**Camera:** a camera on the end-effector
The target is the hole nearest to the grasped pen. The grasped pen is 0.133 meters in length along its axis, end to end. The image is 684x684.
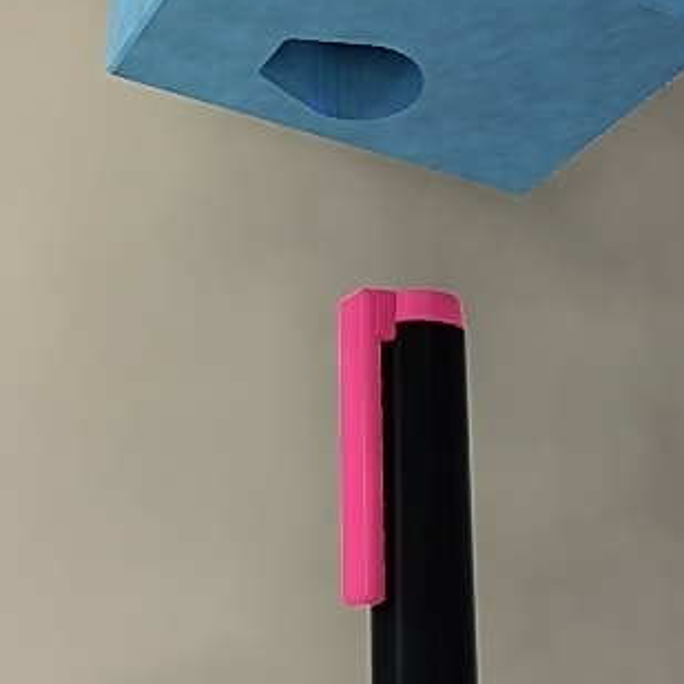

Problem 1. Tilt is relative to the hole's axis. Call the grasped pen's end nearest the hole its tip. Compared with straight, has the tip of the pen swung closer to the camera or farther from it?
closer
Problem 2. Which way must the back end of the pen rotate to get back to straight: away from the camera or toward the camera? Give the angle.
Toward the camera, 10°
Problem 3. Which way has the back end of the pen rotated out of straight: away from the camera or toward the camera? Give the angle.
Away from the camera, 10°
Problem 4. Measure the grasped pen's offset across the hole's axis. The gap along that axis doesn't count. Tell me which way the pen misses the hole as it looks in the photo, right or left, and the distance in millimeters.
Right, 6.0 millimeters
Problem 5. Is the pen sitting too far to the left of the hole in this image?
No
